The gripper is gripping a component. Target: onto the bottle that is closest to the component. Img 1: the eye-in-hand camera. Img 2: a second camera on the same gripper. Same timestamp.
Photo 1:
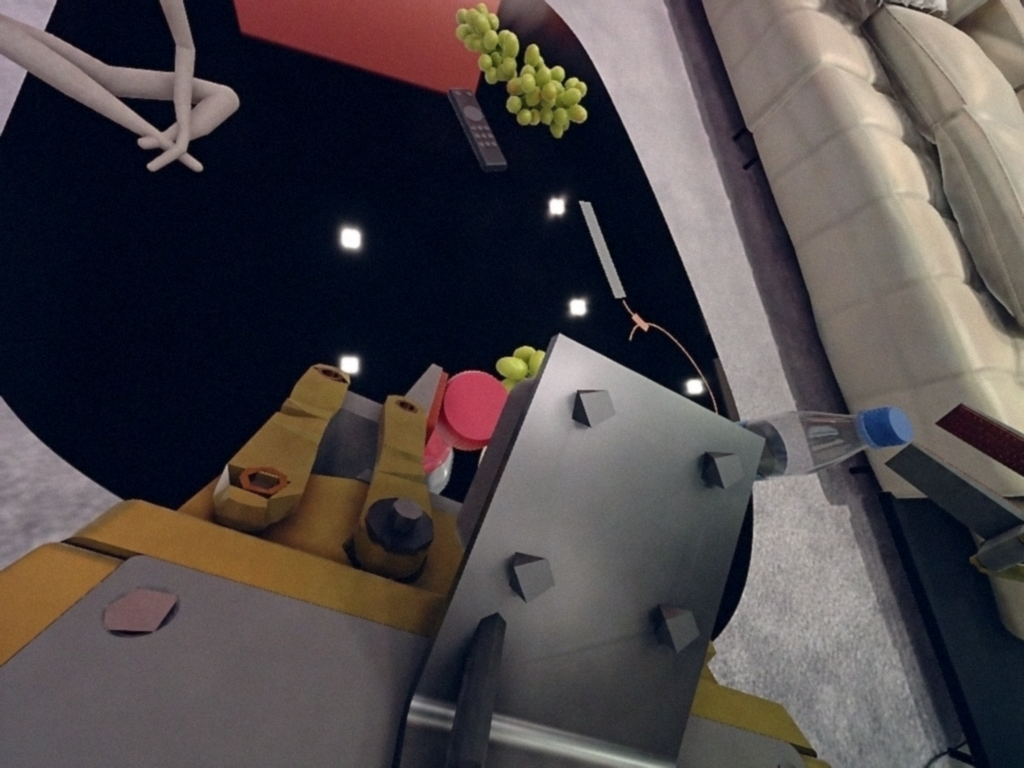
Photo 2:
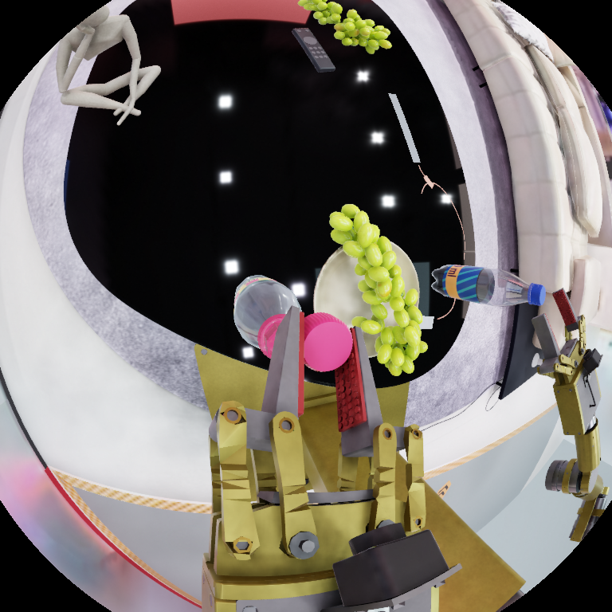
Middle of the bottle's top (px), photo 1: [424, 432]
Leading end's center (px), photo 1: [468, 414]
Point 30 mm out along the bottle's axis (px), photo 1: [437, 415]
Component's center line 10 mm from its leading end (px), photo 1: [474, 408]
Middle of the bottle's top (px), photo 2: [286, 346]
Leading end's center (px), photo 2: [318, 338]
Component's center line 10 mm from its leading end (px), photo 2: [324, 343]
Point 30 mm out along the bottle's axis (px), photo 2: [299, 365]
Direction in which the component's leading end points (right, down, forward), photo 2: [-0.27, -0.18, 0.95]
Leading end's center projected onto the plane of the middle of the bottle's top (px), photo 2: [314, 333]
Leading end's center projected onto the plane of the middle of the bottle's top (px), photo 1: [462, 419]
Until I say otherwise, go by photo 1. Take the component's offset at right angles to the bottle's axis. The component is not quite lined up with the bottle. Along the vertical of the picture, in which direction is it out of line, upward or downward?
Upward
